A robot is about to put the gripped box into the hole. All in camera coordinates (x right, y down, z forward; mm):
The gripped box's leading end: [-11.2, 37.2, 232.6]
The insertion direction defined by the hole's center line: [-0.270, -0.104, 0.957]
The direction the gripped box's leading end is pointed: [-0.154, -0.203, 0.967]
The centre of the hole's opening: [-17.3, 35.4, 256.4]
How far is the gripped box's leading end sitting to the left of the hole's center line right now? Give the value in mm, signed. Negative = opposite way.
0.6

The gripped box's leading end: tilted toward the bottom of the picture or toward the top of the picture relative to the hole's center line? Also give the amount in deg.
5.6° up

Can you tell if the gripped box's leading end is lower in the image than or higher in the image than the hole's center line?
Higher

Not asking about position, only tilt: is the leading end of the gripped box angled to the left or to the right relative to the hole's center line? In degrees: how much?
6.7° right
